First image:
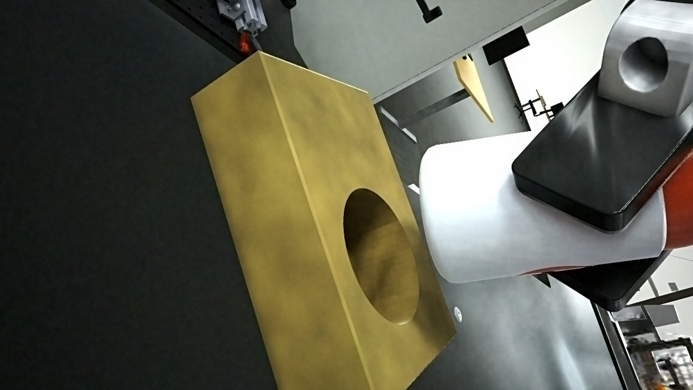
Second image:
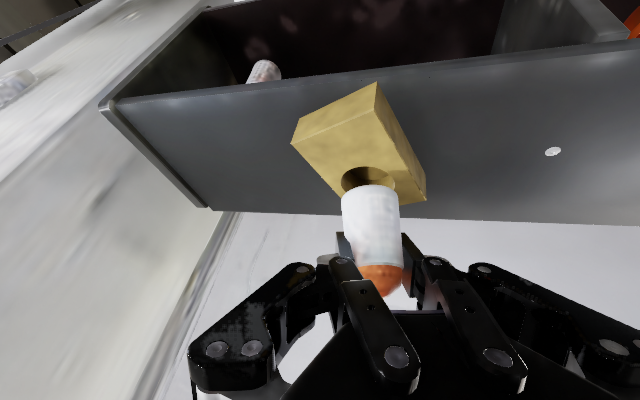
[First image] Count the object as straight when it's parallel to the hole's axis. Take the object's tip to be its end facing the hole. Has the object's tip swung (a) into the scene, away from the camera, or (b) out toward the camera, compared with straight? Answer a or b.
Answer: b
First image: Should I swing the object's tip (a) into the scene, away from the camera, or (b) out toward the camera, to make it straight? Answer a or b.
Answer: a
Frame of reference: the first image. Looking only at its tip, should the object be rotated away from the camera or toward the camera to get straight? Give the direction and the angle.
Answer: Away from the camera, 4.4°
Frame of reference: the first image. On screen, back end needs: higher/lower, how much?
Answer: Higher, 11.9°
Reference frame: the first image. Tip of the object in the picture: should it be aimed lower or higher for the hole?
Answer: lower
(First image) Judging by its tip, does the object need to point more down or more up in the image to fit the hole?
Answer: down
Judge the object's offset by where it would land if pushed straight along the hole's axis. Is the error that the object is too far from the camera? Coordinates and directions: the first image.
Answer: Yes
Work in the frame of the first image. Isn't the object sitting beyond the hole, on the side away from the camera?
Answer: Yes
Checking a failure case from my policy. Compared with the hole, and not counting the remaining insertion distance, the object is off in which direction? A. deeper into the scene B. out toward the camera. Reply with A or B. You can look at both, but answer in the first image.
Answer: A
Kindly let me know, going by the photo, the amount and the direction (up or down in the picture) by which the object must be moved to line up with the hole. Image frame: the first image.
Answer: Down, 4.7 mm
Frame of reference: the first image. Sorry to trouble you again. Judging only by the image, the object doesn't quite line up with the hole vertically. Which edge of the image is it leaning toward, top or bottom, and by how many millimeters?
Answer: Top, 4.7 mm
